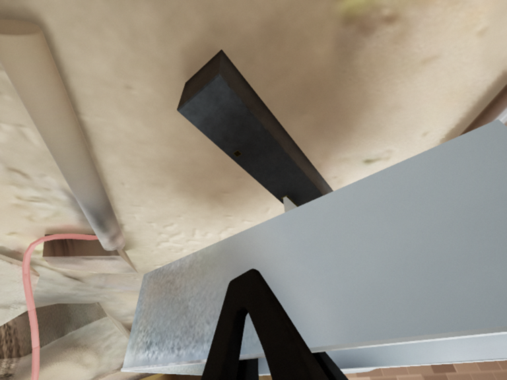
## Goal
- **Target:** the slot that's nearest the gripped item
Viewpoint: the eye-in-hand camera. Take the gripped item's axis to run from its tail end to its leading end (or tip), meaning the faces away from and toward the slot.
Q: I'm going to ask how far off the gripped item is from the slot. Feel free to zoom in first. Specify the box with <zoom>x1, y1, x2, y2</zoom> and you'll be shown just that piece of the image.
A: <zoom>180, 140, 400, 360</zoom>
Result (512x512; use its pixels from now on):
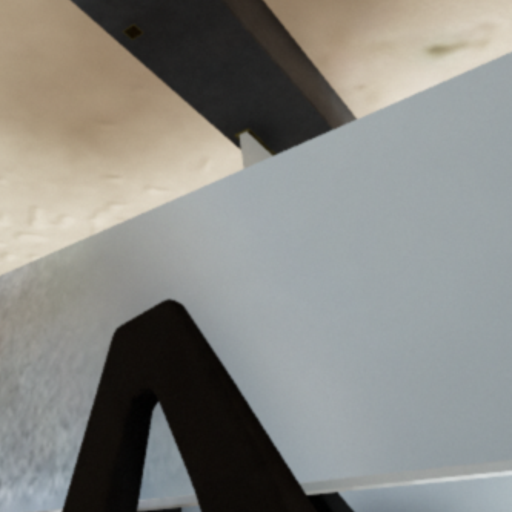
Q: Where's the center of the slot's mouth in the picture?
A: (264, 153)
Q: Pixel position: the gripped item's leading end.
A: (263, 151)
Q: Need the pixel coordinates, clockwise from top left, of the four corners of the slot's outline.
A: (237, 137), (250, 130), (290, 168), (278, 173)
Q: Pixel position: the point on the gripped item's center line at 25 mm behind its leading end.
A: (275, 222)
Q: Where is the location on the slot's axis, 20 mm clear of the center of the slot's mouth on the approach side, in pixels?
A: (275, 206)
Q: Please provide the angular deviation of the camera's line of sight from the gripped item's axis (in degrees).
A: 54
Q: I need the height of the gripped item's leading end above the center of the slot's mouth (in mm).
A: 2.3
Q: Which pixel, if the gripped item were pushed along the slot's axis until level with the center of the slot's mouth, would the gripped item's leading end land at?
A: (262, 145)
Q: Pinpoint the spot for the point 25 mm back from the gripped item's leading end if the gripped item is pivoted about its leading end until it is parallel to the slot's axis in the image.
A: (277, 221)
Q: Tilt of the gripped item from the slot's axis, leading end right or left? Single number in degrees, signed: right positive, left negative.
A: 1
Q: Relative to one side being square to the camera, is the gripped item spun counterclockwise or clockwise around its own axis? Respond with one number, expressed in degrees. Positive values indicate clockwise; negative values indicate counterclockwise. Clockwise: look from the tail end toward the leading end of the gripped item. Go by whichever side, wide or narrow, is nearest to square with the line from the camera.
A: -25
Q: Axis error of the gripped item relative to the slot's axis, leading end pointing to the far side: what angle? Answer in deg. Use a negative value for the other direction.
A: 0
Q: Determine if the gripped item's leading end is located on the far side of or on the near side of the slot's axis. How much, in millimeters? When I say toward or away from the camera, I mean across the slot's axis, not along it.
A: 4.4 mm to the near side
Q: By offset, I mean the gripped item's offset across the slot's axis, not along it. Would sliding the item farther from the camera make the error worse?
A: No
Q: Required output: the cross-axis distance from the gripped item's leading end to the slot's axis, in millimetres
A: 4.4
